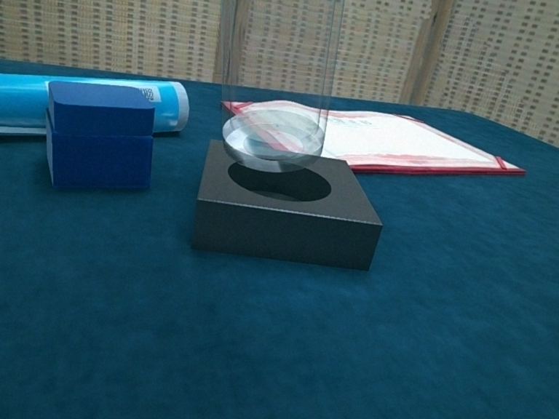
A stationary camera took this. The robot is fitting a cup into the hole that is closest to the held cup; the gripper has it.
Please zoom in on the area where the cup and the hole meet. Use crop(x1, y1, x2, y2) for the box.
crop(100, 0, 420, 320)
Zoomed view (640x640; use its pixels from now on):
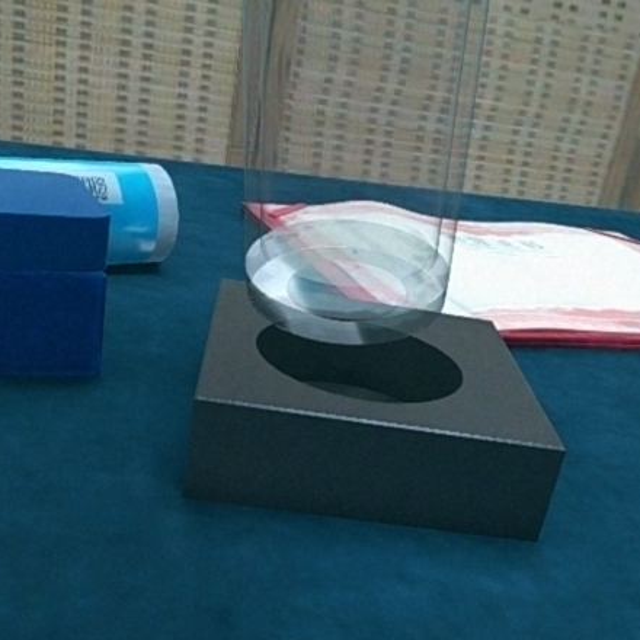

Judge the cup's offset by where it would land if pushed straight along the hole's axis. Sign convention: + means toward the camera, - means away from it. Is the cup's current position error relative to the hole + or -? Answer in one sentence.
The error is -.

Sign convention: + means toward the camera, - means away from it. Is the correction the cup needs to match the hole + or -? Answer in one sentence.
The correction is +.

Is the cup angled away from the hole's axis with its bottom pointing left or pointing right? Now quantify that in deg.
6° right

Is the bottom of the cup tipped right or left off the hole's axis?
Right

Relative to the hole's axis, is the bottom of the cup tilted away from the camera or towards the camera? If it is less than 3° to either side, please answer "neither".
Away

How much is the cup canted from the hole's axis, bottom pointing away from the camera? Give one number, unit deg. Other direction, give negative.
13
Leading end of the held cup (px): x=346, y=291
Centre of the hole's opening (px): x=360, y=356
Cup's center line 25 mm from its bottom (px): x=350, y=222
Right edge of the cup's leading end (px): x=444, y=302
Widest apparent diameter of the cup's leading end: 198 px
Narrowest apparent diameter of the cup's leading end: 100 px
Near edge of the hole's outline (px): x=353, y=398
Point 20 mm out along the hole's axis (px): x=371, y=299
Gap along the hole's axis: 18 mm
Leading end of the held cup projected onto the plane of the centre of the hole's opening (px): x=336, y=340
